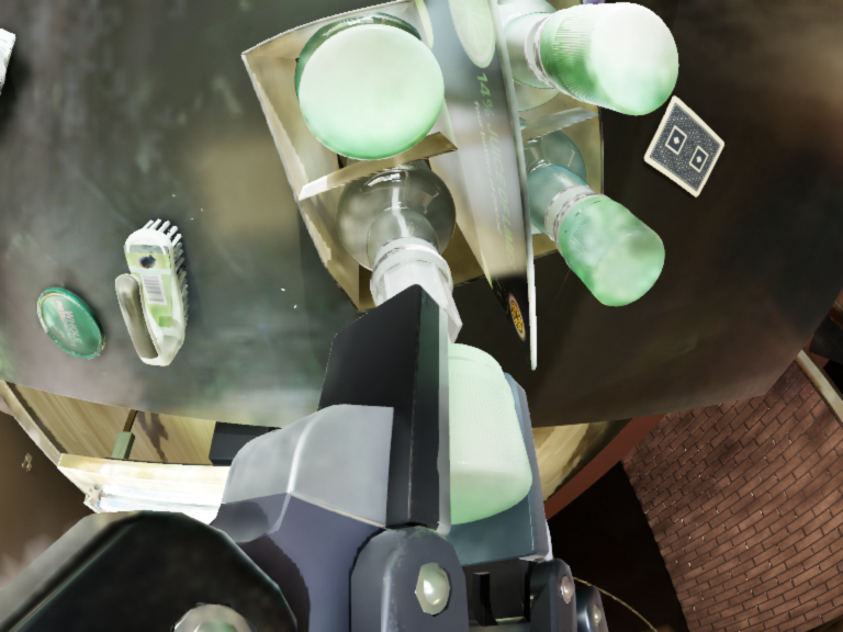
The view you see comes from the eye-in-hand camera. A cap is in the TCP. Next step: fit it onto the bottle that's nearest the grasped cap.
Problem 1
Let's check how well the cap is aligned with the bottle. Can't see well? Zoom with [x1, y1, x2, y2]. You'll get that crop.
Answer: [190, 142, 680, 632]
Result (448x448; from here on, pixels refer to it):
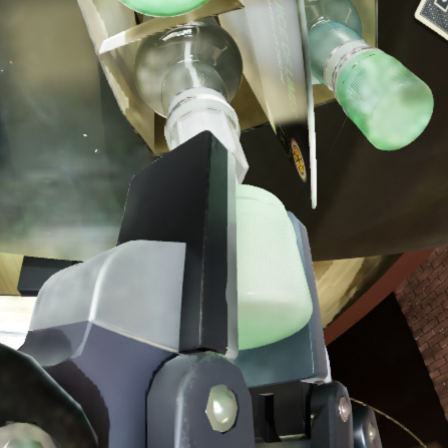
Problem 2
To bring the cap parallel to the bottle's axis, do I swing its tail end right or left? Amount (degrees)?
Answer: 5 deg right
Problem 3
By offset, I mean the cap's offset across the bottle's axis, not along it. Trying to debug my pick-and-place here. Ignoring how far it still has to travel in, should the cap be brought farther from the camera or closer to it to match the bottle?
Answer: Farther
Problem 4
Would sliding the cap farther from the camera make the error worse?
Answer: No
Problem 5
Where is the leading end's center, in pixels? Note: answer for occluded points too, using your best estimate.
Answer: (227, 226)
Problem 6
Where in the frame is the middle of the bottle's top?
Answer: (212, 174)
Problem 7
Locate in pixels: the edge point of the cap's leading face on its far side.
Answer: (234, 259)
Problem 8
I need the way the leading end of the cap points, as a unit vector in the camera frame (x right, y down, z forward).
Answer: [-0.07, -0.63, 0.77]
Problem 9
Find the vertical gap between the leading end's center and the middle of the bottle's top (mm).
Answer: 25.9
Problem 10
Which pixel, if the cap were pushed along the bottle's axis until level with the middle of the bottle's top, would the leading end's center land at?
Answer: (208, 149)
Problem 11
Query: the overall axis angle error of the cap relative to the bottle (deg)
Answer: 5
